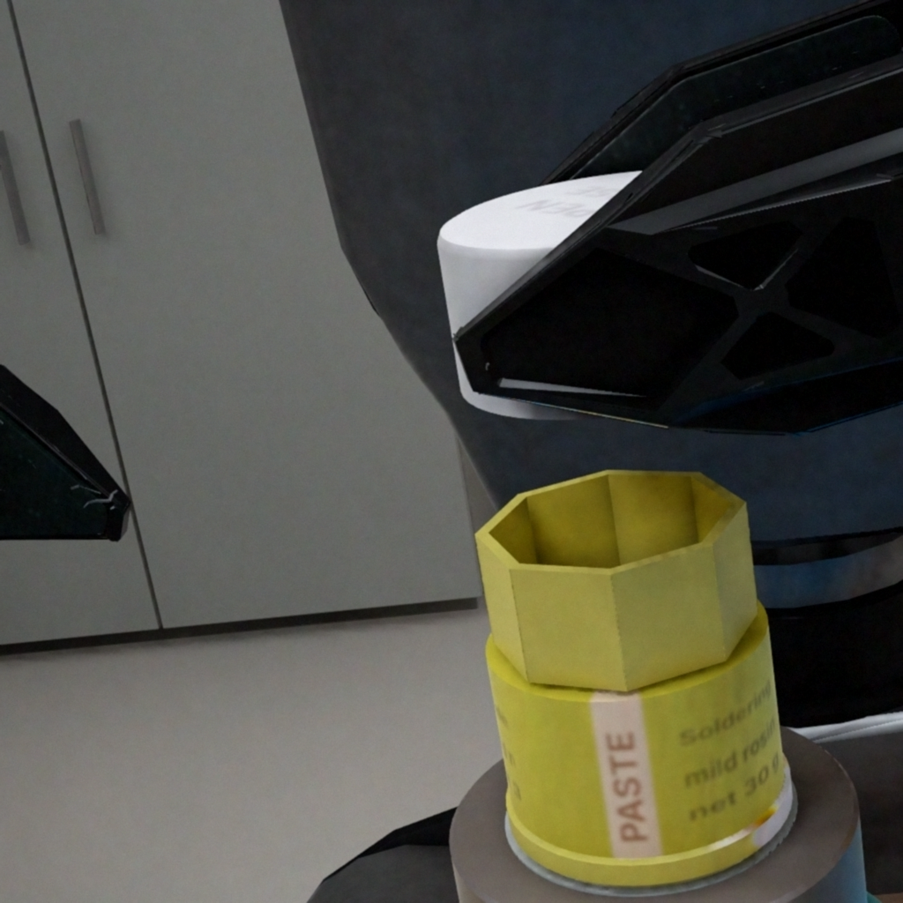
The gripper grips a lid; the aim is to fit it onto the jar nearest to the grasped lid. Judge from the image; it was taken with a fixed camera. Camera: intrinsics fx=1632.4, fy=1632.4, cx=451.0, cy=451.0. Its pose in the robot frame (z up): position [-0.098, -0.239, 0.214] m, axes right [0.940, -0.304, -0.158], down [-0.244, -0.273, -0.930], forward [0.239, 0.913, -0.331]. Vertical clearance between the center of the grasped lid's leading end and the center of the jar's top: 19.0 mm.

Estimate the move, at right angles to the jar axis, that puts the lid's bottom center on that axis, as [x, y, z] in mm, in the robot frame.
[-1.8, 5.3, 0.0]
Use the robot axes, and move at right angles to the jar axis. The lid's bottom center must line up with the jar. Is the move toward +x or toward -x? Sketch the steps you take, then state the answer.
Move to the right ≈ -3.6 mm, along [0.94, -0.35, 0.00]
Move further from the camera ≈ 4.4 mm, along [0.35, 0.94, 0.00]
x: -3.6 × 0.94 + 4.4 × 0.35 = -1.8 mm
Answer: -x
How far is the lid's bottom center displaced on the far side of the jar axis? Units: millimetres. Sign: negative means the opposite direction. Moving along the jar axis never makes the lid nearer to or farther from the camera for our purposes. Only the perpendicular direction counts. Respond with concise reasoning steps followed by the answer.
Bottom at [621, 365], jar at [608, 517]
Gap along the axis ≈ 19.0 mm
Pushed straight on, it lands at [642, 528]
Its miss has a component of 15.2 px nearer to the camera
Scale that way ≈ 3.47 px/mm
Offset = 15.2 / 3.47 = 4.4 mm
Answer: -4.4
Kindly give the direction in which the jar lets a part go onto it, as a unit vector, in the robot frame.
[0.00, 0.00, -1.00]
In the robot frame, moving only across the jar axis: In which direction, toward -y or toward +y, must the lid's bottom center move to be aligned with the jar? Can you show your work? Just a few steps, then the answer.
Move to the right ≈ -3.6 mm, along [0.94, -0.35, 0.00]
Move further from the camera ≈ 4.4 mm, along [0.35, 0.94, 0.00]
y: -3.6 × -0.35 + 4.4 × 0.94 = 5.4 mm
Answer: +y
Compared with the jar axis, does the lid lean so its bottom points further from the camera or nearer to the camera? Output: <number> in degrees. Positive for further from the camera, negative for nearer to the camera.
-1
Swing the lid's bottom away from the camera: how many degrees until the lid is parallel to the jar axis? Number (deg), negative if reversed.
1
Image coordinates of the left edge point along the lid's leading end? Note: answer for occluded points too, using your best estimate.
[460, 386]
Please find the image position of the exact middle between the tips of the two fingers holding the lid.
[469, 312]
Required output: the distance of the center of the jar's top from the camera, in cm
18.5 cm
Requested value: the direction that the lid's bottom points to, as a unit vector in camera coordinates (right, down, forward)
[0.15, 0.93, 0.32]
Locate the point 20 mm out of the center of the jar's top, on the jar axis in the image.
[585, 349]
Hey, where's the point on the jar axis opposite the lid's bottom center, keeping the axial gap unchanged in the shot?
[586, 357]
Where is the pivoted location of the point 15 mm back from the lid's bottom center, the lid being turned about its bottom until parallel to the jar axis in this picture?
[603, 227]
